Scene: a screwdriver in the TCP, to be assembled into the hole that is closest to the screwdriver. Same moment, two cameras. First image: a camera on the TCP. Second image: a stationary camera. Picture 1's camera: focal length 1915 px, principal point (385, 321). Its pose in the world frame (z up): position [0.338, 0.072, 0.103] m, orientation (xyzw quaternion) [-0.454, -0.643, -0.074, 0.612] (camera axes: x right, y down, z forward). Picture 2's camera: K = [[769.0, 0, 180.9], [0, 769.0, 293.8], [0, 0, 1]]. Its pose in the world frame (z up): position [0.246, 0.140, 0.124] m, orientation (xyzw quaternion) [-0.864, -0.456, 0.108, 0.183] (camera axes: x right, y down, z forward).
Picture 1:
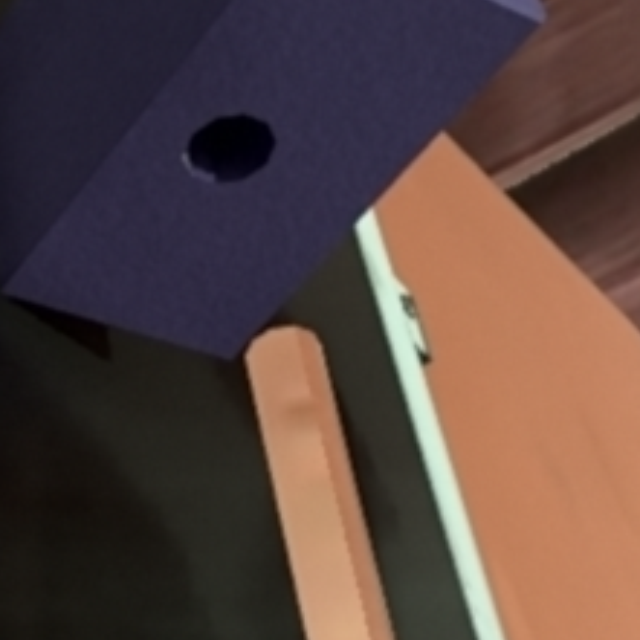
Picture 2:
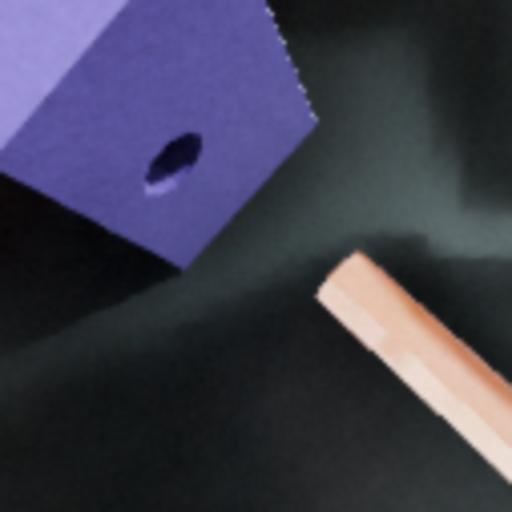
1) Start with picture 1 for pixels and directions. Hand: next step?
Shift the screwdriver 4.1 mm to the near side. Then guide it straight in.
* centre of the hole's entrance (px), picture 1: (230, 149)
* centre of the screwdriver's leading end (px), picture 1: (282, 350)
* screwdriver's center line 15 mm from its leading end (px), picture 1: (321, 498)
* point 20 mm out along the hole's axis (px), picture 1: (276, 326)
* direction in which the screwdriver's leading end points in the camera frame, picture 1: [-0.23, -0.73, 0.64]
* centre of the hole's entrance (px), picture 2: (173, 164)
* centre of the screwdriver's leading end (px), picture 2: (338, 274)
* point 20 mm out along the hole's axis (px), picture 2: (318, 297)
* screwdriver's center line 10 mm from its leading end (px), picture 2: (417, 347)
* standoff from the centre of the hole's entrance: 19.3 mm
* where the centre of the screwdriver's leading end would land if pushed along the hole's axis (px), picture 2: (201, 152)
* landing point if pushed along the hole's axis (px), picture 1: (238, 181)
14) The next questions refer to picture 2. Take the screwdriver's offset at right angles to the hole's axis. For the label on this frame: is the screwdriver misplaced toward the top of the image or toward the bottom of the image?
Top
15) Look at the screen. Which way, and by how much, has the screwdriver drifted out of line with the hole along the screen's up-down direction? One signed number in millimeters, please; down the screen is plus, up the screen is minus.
-2.8 mm
